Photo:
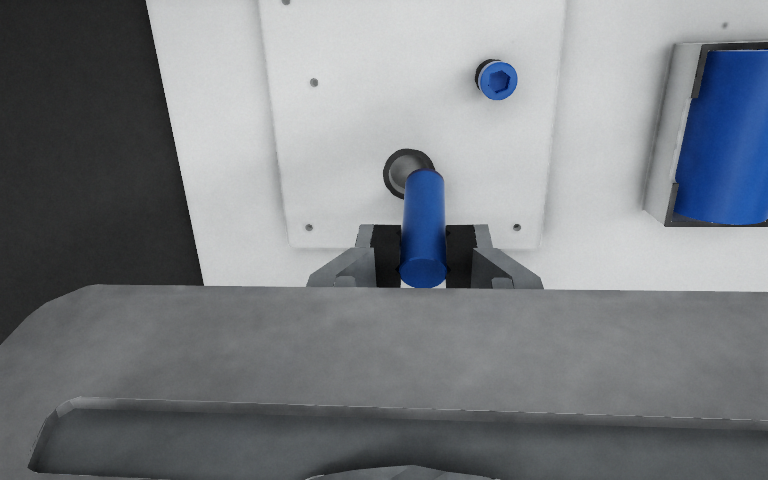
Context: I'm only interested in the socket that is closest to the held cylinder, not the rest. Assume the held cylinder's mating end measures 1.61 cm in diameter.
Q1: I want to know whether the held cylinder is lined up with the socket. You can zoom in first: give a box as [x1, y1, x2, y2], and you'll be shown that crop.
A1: [350, 130, 520, 300]
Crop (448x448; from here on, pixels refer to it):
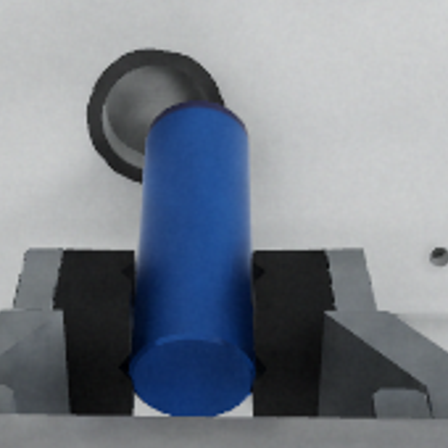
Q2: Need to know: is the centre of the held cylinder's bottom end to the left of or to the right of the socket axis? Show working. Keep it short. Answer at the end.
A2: Leading end at (197, 141), socket at (156, 118)
Gap along the axis ≈ 3.5 mm
Pushed straight in, it lands at (197, 135)
Its miss has a component of 42.2 px to the right
Scale that way ≈ 6.35 px/mm
Offset = 42.2 / 6.35 = 6.6 mm
Answer: Right
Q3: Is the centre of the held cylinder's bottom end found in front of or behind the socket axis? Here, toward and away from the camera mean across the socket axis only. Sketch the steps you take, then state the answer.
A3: Leading end at (197, 141), socket at (156, 118)
Gap along the axis ≈ 3.5 mm
Pushed straight in, it lands at (197, 135)
Its miss has a component of 13.8 px away from the viewer
Scale that way ≈ 6.17 px/mm
Offset = 13.8 / 6.17 = 2.2 mm
Answer: Behind
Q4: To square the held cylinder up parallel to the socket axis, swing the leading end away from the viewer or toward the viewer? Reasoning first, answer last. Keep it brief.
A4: If it were straight, the held cylinder would be seen about 16° from end-on
It's seen about 36° from end-on
Its back end leans 36 - 16 = 20° away from the viewer, so its leading end points toward the viewer
Answer: Away
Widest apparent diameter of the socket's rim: 109 px
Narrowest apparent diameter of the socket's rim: 104 px
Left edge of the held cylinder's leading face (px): (145, 138)
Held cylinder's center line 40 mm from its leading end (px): (193, 322)
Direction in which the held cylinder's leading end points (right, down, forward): [0.08, -0.68, 0.73]
